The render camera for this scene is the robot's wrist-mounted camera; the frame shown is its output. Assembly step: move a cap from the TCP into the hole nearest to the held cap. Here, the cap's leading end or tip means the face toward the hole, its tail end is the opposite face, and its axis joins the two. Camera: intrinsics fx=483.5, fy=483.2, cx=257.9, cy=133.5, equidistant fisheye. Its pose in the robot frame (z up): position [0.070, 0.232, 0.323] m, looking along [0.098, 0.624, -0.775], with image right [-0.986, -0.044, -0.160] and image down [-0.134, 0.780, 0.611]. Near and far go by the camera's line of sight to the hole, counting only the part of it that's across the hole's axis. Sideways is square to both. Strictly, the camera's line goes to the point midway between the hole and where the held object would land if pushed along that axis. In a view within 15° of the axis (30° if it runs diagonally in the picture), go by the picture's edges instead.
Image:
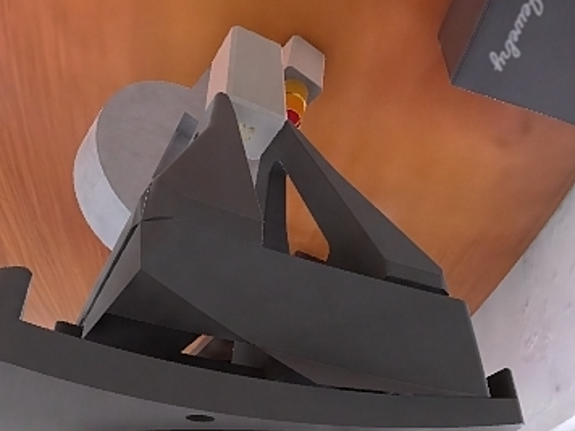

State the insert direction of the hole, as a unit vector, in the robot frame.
[0.55, 0.84, 0.00]

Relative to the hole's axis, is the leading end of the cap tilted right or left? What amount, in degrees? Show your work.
Leading end at (231,111)
20 mm back along its center line: (257,71)
If it were straight, that would be at (264,75)
The difference has a component of 7.8 px left
At about 2.95 px/mm, that's 7.8 / 2.95 = 2.6 mm
Its tail end leans asin(2.6 / 20) = 7° that way, so its leading end points right
Final answer: Right, 7 degrees

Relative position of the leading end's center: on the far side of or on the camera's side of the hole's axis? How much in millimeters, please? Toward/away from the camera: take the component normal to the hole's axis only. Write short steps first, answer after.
Leading end at (231,111), hole at (192,158)
Gap along the axis ≈ 35.5 mm
Pushed straight in, it lands at (184,164)
Its miss has a component of 9.8 px towards the camera
Scale that way ≈ 1.66 px/mm
Offset = 9.8 / 1.66 = 5.9 mm
Final answer: Camera's side, 5.9 mm

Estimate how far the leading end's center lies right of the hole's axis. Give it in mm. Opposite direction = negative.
-0.7

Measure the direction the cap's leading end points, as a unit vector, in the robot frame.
[0.43, 0.90, 0.02]

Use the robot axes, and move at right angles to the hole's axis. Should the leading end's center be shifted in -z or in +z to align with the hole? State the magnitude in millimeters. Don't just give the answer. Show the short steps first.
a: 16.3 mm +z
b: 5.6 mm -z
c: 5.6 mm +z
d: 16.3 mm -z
Move right ≈ 0.7 mm, along [-0.81, 0.53, 0.24]
Move away from the camera ≈ 5.9 mm, along [-0.20, 0.13, -0.97]
z: 0.7 × 0.24 + 5.9 × -0.97 = -5.6 mm
Final answer: b

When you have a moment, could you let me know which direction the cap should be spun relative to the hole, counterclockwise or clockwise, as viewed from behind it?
Clockwise

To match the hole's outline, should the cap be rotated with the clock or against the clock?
with

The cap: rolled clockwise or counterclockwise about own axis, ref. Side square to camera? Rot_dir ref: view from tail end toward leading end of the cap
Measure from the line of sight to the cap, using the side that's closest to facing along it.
Counterclockwise
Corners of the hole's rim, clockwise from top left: (184,111), (226,139), (201,211), (150,180)
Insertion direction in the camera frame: [-0.58, 0.58, 0.58]
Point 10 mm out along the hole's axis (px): (204,144)
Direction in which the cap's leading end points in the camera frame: [-0.47, 0.66, 0.59]
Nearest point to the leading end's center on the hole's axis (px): (239,105)
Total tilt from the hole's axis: 8 degrees
